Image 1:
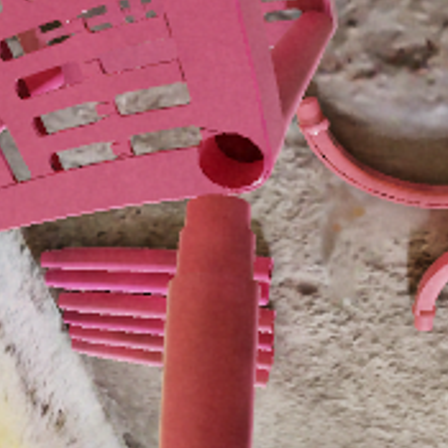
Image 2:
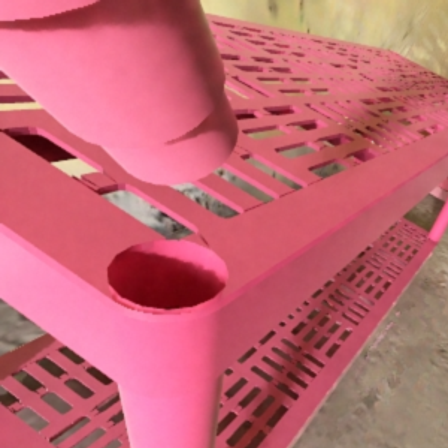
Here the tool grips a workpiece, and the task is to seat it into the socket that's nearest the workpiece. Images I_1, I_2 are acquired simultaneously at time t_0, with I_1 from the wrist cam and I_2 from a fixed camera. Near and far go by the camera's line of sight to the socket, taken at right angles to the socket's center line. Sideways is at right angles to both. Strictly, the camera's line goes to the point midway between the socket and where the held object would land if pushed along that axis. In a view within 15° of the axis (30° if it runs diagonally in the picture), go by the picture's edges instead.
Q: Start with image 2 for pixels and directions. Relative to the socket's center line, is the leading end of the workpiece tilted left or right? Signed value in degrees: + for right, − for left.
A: +25.4
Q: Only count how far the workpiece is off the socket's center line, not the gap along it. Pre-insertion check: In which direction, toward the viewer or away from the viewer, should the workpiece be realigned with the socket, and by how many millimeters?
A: Away from the viewer, 3.4 mm
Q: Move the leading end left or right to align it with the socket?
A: left
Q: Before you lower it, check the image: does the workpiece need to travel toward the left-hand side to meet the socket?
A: Yes
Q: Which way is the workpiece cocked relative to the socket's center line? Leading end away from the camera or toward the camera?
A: away
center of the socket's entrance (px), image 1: [231, 161]
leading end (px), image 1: [219, 207]
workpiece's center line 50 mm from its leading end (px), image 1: [209, 376]
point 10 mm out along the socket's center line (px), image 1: [223, 173]
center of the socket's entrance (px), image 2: [172, 272]
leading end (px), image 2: [177, 133]
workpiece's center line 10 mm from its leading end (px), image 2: [136, 74]
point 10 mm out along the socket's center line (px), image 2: [171, 232]
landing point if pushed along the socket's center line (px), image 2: [178, 283]
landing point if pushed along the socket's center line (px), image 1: [242, 164]
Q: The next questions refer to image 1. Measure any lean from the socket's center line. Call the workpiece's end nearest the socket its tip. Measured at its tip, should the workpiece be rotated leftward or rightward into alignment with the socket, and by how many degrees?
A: Rightward, 20.2°
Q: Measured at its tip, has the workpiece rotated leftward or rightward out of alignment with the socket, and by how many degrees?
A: Leftward, 20.2°
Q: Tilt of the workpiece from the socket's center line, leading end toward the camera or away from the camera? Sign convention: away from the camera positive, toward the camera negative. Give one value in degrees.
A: -29.7
